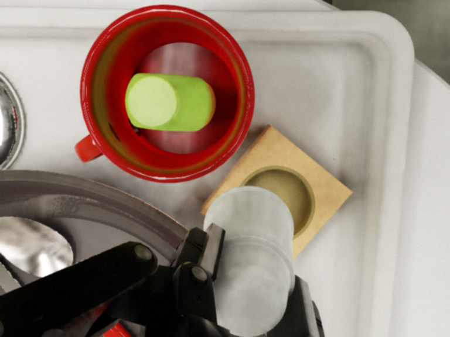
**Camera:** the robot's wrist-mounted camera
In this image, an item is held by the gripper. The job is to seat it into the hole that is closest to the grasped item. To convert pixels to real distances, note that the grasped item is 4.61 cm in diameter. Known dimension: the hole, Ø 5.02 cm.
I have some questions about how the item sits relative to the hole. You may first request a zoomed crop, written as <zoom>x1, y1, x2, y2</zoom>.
<zoom>120, 57, 400, 337</zoom>
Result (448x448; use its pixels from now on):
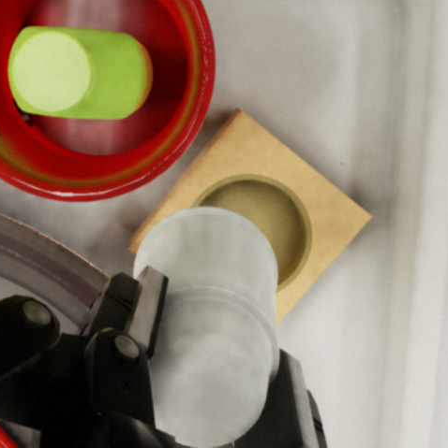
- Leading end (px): (205, 273)
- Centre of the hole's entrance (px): (247, 238)
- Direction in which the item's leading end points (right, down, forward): [0.07, -0.26, 0.96]
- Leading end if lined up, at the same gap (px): (269, 288)
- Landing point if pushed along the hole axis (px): (198, 226)
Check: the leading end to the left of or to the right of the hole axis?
Left
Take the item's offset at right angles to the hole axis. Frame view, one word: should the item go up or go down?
down
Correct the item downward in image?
Yes
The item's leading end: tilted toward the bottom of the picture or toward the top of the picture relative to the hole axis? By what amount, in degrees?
Up, 6°
